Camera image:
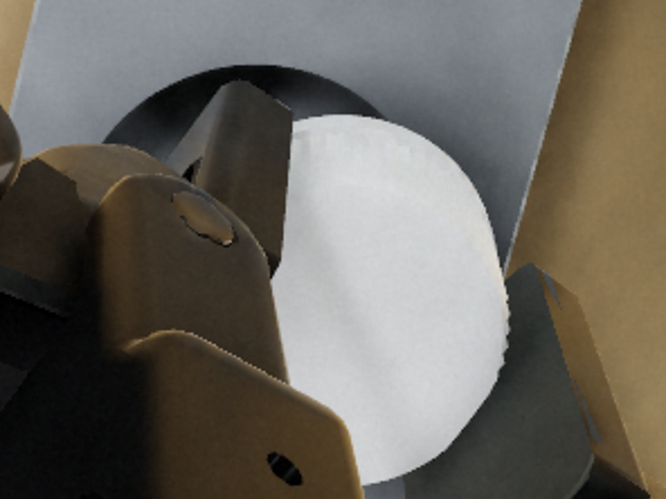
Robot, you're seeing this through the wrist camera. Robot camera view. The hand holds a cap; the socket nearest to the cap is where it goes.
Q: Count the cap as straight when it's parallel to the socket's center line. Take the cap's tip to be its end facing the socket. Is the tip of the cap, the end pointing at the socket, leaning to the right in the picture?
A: Yes

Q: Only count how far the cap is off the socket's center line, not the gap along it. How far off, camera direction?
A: 2.9 mm too far from the camera.

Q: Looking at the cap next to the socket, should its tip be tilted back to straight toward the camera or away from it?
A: Its tip should be tilted back away from the camera.

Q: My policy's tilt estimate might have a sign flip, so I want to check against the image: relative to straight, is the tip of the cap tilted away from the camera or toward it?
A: The tip is tilted toward the camera.

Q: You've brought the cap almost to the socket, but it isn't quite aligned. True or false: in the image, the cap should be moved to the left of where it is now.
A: True
